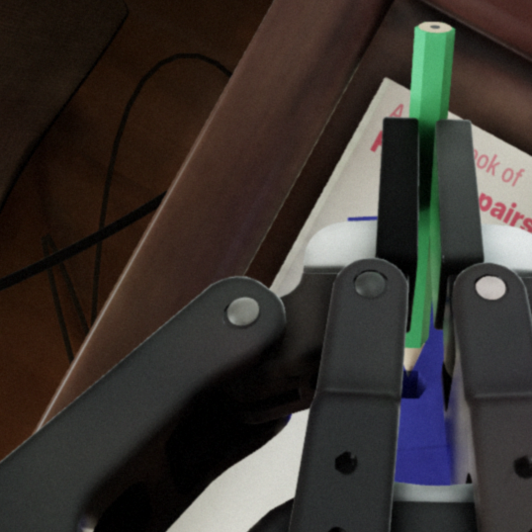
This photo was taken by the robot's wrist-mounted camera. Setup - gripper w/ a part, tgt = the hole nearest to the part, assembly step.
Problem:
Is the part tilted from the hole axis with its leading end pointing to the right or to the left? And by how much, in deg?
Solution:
0°

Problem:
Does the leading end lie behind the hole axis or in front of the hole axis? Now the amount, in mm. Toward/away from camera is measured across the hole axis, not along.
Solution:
0 mm

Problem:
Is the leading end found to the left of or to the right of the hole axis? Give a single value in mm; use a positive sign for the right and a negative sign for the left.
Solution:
0

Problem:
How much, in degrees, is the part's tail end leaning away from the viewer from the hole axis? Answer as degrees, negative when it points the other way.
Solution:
9

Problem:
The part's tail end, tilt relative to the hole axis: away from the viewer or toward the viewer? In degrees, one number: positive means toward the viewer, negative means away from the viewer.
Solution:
-9

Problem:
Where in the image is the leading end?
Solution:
[408, 376]

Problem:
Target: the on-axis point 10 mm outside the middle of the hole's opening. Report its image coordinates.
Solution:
[411, 355]

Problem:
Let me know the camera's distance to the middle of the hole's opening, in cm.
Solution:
20.6 cm

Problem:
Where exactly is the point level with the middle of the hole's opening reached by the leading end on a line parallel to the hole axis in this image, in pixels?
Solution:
[407, 383]
